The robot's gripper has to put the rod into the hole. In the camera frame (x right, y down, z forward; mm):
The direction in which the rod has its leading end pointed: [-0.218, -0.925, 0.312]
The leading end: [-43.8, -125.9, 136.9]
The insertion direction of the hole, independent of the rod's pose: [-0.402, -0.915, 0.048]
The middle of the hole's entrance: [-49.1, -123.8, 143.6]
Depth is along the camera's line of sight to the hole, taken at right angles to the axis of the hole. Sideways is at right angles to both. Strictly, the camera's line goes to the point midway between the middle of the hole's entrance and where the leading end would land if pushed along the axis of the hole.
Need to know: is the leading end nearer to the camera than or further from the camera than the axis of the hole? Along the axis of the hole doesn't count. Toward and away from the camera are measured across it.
Nearer
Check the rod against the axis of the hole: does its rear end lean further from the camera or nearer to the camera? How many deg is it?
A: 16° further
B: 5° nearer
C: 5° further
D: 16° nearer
D
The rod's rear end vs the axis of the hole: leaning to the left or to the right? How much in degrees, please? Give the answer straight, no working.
Left, 9°
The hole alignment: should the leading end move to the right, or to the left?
Left
